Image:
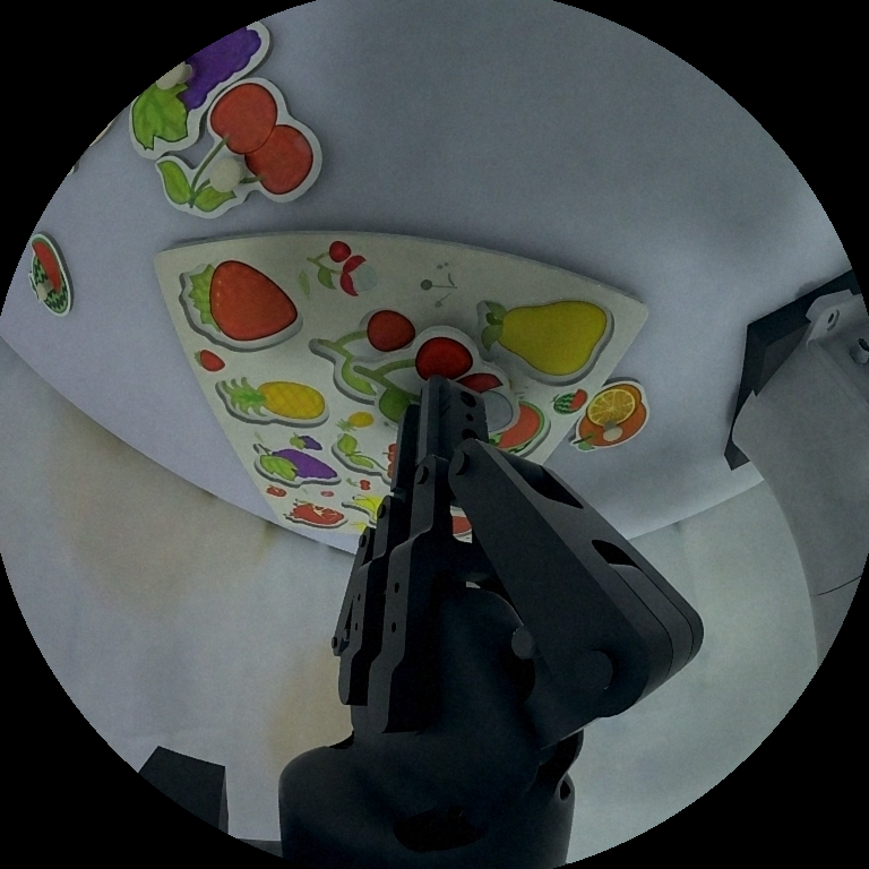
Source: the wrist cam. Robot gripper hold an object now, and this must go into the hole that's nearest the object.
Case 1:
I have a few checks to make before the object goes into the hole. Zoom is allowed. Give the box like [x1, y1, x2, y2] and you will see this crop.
[170, 120, 620, 570]
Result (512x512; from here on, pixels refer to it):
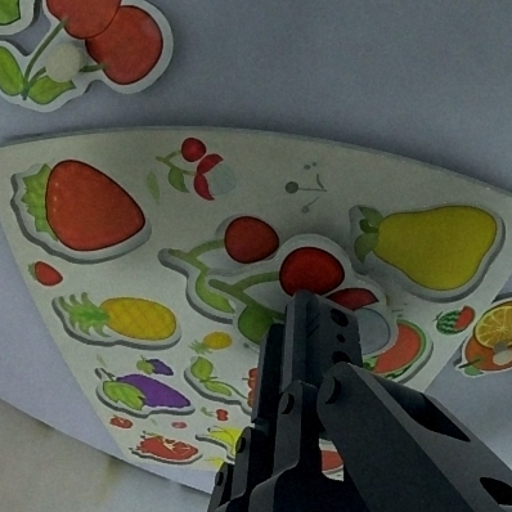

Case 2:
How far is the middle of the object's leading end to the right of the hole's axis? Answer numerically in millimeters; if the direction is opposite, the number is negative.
+22

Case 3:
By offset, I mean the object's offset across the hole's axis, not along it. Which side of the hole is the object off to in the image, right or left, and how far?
Right, 22 mm

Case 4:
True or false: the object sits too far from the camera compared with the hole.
False

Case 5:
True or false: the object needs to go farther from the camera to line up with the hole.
True

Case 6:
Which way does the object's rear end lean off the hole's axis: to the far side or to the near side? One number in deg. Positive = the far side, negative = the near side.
+1

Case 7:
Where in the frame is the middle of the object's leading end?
x=307, y=310

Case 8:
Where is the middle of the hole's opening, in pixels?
x=252, y=287

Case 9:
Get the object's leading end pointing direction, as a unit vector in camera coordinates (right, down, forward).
[-0.01, -0.80, 0.60]

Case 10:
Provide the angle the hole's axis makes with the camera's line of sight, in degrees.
41°

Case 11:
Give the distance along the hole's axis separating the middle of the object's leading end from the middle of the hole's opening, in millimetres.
16 mm

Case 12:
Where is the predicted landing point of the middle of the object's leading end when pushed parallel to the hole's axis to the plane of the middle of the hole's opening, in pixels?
x=307, y=283
